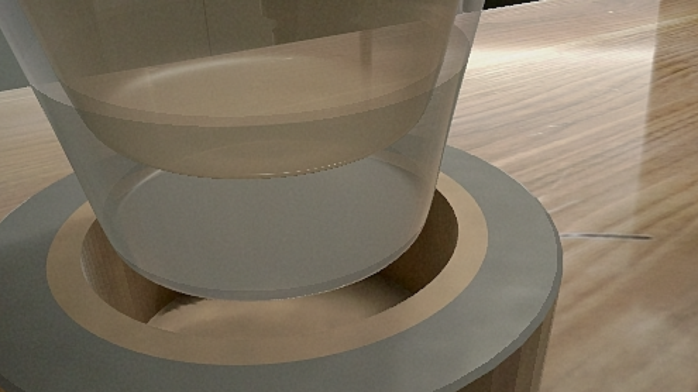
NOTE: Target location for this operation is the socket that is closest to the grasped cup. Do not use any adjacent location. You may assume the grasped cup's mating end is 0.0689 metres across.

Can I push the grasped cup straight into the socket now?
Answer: Not yet. Tilt the grasped cup's tail end 3° away from the camera, pivoting on its lower end. Then push it straight in.
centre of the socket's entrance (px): (275, 220)
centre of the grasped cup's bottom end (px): (273, 206)
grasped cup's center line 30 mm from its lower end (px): (258, 49)
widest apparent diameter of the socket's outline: 379 px
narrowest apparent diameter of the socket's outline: 187 px
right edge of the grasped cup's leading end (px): (422, 194)
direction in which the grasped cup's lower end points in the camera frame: [-0.01, 0.81, 0.58]
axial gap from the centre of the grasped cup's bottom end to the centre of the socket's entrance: 3 mm
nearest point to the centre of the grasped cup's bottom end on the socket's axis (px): (274, 205)
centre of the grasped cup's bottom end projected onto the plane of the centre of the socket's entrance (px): (274, 221)
